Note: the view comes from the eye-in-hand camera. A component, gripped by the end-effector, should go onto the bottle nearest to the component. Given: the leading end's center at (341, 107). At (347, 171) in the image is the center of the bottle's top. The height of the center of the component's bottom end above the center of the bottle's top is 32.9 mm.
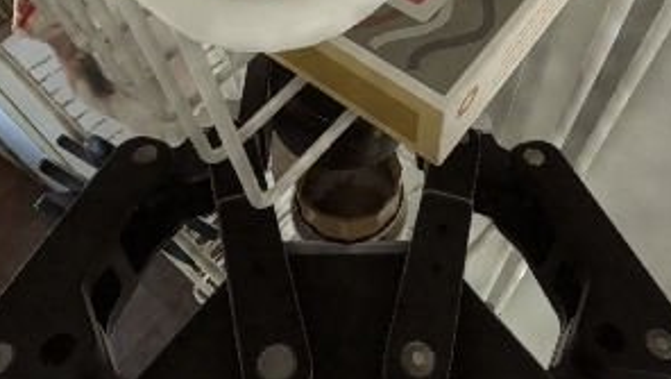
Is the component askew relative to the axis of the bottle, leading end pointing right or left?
left
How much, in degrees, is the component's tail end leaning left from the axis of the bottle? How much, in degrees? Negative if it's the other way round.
-4
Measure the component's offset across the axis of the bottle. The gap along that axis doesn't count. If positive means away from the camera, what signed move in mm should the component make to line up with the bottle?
-5.1 mm
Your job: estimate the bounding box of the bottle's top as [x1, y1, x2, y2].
[293, 125, 401, 222]
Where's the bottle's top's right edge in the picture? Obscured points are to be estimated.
(401, 165)
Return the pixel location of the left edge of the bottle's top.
(292, 176)
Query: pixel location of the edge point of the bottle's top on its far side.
(343, 124)
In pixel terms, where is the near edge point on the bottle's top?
(351, 223)
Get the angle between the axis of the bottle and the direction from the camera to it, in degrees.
28
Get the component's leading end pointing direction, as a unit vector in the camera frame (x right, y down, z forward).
[-0.10, 0.61, 0.78]
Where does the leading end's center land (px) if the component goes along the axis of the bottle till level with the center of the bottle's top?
(345, 158)
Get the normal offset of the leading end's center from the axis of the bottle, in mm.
5.1
